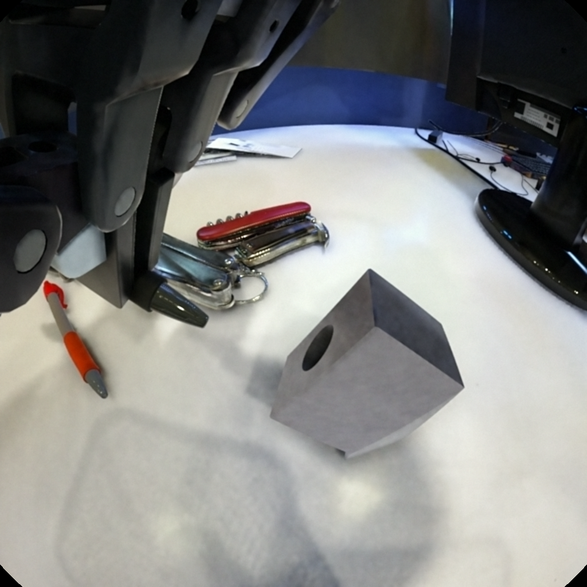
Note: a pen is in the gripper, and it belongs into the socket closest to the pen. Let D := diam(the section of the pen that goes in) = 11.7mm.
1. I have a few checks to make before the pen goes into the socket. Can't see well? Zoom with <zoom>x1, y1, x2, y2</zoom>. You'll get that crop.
<zoom>130, 200, 420, 490</zoom>
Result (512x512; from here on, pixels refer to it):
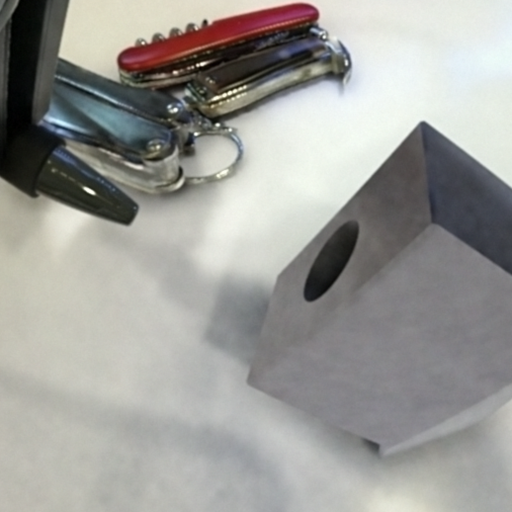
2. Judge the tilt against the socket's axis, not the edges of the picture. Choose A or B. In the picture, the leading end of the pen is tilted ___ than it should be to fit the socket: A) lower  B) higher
B
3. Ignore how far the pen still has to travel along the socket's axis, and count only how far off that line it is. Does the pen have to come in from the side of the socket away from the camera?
Yes
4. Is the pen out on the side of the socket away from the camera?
Yes
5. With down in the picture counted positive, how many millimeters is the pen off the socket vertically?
11 mm
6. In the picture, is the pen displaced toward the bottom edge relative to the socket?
Yes
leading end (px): (135, 216)
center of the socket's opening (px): (330, 260)
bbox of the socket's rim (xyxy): [303, 219, 359, 301]
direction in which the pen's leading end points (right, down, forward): [0.87, 0.47, 0.15]
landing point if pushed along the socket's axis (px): (294, 312)
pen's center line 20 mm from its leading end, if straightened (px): (40, 153)
